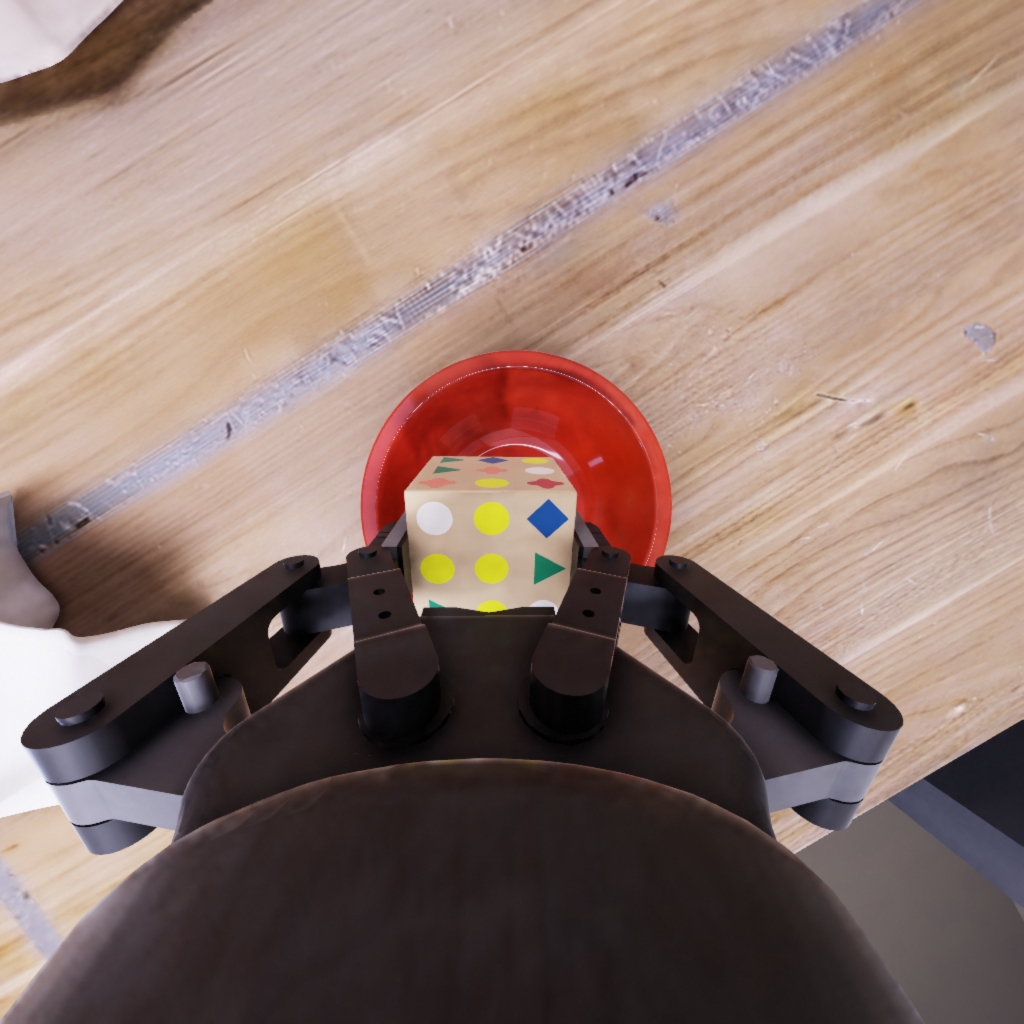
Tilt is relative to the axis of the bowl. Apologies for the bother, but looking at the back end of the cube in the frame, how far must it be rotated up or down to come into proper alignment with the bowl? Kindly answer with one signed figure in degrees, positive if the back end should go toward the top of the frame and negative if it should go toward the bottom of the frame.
+16°

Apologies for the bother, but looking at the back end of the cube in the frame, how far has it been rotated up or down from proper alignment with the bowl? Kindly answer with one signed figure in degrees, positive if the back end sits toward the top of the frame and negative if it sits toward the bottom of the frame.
-16°

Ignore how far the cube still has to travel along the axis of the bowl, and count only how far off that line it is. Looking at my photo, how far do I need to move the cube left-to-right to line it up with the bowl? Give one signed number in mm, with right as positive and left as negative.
+13.1 mm
